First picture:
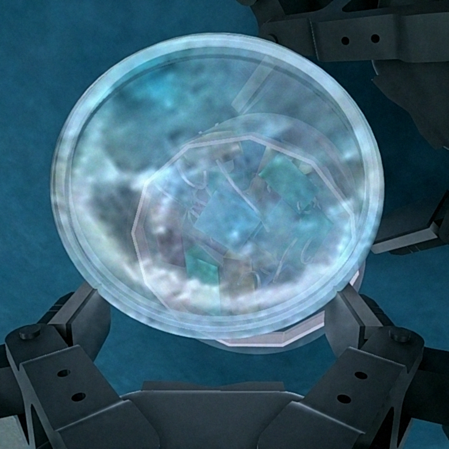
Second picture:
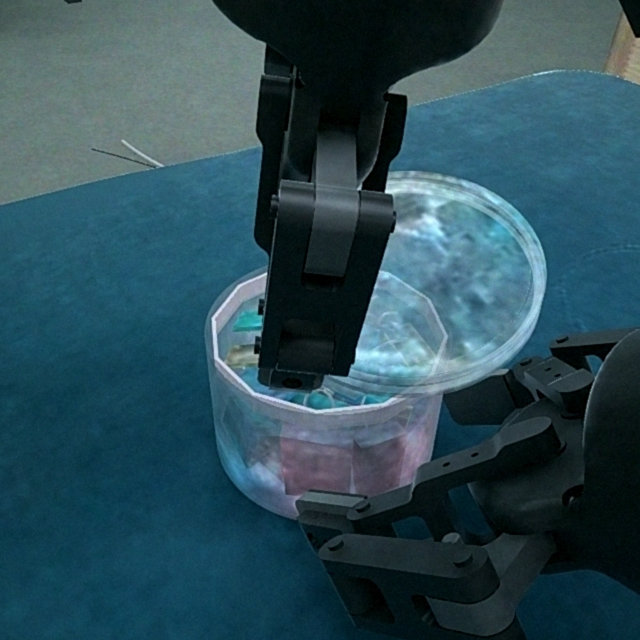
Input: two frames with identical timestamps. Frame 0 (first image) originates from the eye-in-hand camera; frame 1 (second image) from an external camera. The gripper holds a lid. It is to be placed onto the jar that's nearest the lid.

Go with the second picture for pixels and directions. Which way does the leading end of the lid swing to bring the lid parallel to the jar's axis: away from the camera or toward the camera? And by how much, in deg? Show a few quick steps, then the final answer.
If it were straight, the lid would be seen about 55° from end-on
It's seen about 40° from end-on
Its rear end leans 55 - 40 = 15° toward the camera, so its leading end points away from the camera
Answer: toward, 15°

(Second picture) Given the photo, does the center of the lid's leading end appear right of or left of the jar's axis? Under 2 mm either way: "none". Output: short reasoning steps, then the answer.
Leading end at (403, 283), jar at (328, 327)
Gap along the axis ≈ 19.9 mm
Pushed straight on, it lands at (398, 324)
Its miss has a component of 69.8 px right
Scale that way ≈ 2.52 px/mm
Offset = 69.8 / 2.52 = 27.7 mm
Answer: right

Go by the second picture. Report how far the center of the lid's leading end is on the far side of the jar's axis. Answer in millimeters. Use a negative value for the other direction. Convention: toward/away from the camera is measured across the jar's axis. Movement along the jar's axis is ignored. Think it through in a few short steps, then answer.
The second picture: leading end at (403, 283), jar at (328, 327)
The first picture: leading end at (217, 200), jar at (238, 252)
Let g be the gap along the axis, d the offset away from the second picture's camera, and s the offset to the right in the second picture
s ≈ 27.7 mm
In the second picture it looks 17.6 mm out along the axis: 0.77 g + 0.63 d - 0.04 s = 17.6
In the first picture it looks -14.0 mm across the axis (right is positive): -0.95 d - 0.32 s = -14.0
Solving: g = 19.9 mm, d = 5.4 mm
Answer: 5.4

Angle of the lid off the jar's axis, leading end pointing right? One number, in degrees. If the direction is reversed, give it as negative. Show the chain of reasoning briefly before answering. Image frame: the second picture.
Leading end at (403, 283)
10 mm back along its center line: (403, 266)
If it were straight, that would be at (406, 261)
The difference has a component of 2.5 px left
At about 2.71 px/mm, that's 2.5 / 2.71 = 0.9 mm
Its rear end leans asin(0.9 / 10) = 5° that way, so its leading end points right
Answer: 5
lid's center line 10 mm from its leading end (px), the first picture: (217, 213)
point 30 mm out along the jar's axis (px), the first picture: (219, 289)
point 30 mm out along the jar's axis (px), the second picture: (330, 264)
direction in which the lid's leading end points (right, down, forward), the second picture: [0.10, 0.61, 0.79]
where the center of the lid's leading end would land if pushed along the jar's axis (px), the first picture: (231, 184)

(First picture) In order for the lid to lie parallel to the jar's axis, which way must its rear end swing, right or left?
left

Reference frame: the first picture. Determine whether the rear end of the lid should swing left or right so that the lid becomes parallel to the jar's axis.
left
